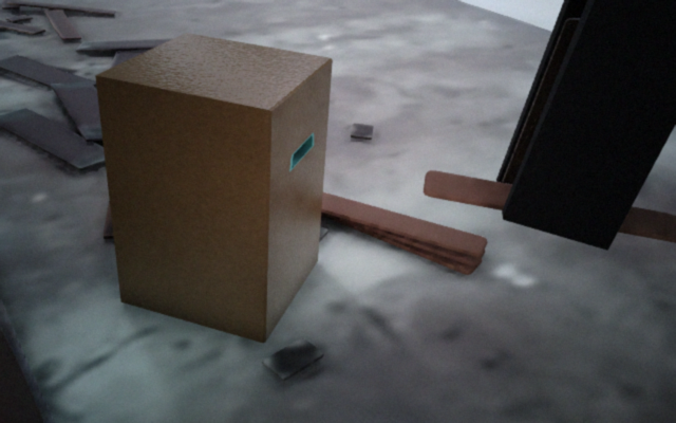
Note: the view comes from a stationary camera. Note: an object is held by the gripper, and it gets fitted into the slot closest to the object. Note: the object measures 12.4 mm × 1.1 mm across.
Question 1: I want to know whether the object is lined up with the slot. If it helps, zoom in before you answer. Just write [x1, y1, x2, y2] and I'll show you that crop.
[160, 50, 520, 410]
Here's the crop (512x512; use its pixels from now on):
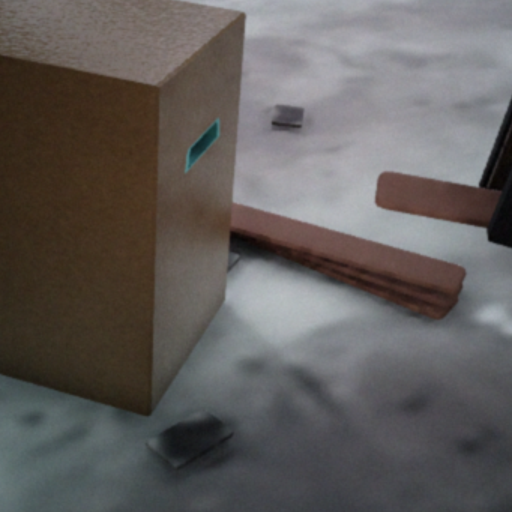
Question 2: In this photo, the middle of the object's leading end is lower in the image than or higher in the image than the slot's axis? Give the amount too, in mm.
Lower, 1.1 mm
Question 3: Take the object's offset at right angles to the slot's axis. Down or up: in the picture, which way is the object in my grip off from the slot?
down
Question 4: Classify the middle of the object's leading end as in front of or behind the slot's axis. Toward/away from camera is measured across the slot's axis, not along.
Behind
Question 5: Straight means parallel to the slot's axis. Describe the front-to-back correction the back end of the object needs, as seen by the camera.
Leaning toward the camera
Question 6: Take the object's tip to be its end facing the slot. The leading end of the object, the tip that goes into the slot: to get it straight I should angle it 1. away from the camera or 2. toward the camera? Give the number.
1
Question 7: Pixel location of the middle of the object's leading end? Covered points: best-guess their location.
(376, 186)
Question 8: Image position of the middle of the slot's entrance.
(203, 143)
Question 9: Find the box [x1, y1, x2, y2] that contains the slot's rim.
[188, 122, 217, 168]
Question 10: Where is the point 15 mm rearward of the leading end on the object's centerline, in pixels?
(459, 201)
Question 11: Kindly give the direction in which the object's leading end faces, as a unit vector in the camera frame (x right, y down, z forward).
[-0.98, -0.19, 0.08]
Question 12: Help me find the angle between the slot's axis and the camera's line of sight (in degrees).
72.4 deg
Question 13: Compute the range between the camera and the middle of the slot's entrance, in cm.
17.3 cm
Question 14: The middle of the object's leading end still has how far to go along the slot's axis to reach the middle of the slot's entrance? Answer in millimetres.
31.7 mm
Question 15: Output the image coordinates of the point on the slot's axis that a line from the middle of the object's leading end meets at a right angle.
(373, 179)
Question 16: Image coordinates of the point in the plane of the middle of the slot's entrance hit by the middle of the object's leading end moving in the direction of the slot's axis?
(213, 151)
